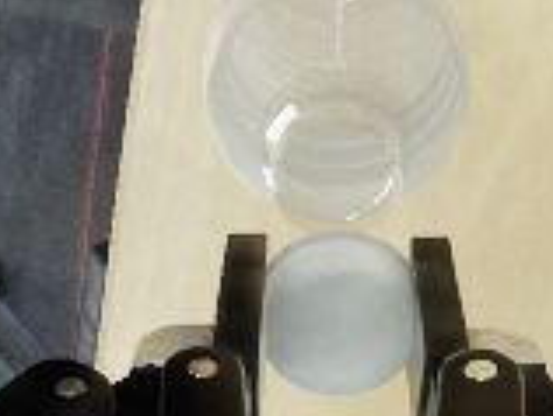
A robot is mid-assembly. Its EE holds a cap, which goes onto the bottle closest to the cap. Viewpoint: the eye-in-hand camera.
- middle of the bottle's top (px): x=336, y=167
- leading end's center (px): x=338, y=300
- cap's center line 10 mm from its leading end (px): x=338, y=330
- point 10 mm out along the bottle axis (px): x=336, y=191
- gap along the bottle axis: 31 mm
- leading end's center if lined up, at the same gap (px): x=335, y=249
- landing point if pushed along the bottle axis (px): x=339, y=213

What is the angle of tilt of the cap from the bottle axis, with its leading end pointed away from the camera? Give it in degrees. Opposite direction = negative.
4

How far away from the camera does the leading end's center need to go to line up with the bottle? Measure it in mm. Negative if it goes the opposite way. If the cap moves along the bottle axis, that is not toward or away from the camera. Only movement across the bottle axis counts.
-11

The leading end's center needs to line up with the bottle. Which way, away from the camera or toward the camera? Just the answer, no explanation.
toward
